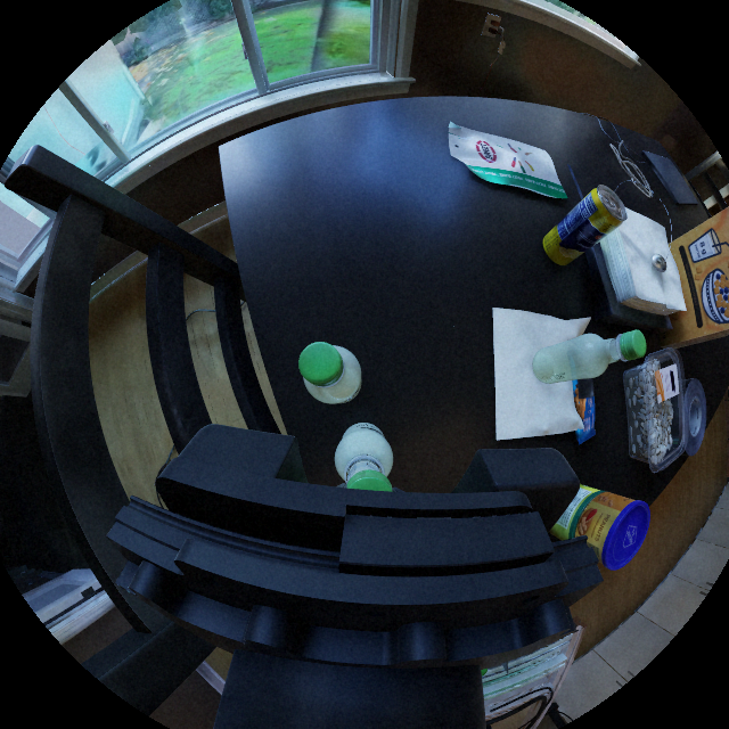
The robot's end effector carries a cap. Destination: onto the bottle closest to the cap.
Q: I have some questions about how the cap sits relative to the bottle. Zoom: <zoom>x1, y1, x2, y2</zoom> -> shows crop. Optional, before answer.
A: <zoom>310, 430, 430, 550</zoom>
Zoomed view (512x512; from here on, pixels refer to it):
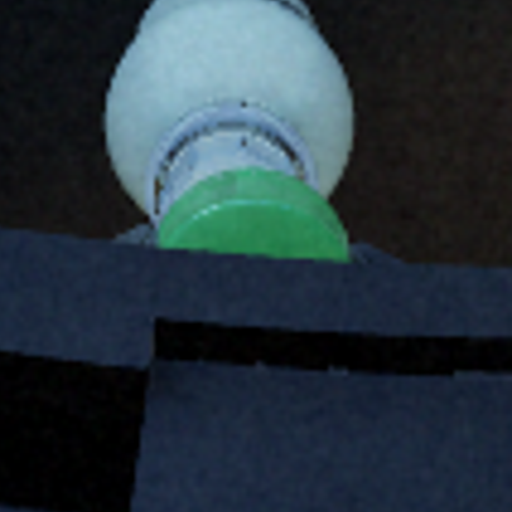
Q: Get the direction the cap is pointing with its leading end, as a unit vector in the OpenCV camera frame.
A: [0.01, 0.18, 0.98]
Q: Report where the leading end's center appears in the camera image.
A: (250, 260)
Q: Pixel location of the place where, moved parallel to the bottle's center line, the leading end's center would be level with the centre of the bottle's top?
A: (249, 245)
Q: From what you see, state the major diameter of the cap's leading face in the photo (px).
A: 195
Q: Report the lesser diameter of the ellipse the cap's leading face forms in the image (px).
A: 182
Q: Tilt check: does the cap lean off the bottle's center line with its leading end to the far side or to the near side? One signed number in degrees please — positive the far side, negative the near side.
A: 2.8
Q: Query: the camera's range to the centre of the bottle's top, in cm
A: 16.9 cm
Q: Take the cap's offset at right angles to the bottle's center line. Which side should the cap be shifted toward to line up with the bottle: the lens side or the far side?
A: the lens side
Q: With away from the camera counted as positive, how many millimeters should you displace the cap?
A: -3 mm
